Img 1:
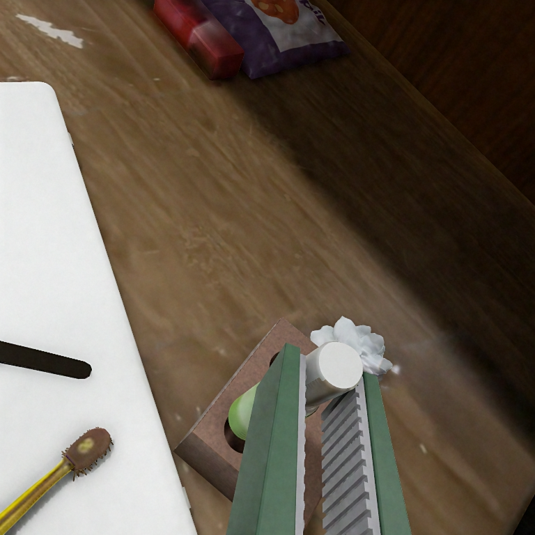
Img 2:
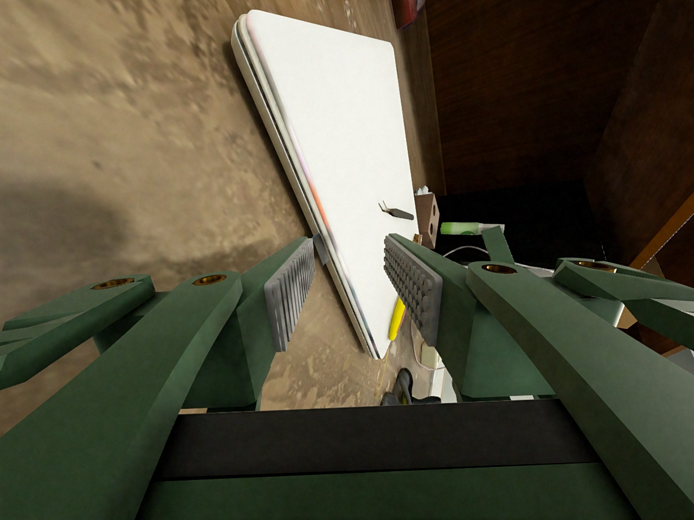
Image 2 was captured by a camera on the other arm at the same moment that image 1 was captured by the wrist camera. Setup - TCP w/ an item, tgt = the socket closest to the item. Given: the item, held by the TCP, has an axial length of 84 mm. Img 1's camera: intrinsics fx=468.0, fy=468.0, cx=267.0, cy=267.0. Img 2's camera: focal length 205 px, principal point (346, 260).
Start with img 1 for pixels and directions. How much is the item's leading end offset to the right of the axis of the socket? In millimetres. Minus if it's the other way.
-4.3
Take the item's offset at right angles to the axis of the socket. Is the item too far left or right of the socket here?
left
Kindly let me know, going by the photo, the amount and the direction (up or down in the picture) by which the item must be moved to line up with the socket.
Down, 1.1 mm
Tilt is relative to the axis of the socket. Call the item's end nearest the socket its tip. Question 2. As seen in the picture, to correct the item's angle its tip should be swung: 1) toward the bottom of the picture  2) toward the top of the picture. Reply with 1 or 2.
1
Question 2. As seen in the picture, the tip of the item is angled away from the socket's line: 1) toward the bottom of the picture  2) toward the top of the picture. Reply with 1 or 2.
2
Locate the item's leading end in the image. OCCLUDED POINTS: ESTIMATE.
(248, 418)
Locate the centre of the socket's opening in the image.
(246, 430)
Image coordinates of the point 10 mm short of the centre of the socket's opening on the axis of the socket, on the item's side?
(253, 425)
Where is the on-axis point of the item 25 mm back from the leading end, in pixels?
(267, 406)
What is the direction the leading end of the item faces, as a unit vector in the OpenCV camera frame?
[-0.33, 0.44, 0.83]
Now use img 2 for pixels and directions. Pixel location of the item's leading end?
(441, 228)
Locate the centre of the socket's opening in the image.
(431, 229)
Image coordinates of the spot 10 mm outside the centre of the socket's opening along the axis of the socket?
(437, 228)
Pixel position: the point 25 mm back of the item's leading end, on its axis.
(458, 228)
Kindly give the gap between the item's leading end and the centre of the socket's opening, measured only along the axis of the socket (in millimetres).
16.9 mm
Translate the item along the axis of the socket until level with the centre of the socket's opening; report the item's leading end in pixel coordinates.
(430, 228)
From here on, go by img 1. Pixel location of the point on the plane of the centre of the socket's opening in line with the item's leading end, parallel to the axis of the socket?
(237, 426)
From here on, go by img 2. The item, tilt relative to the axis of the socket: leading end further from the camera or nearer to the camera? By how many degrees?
further, 1°
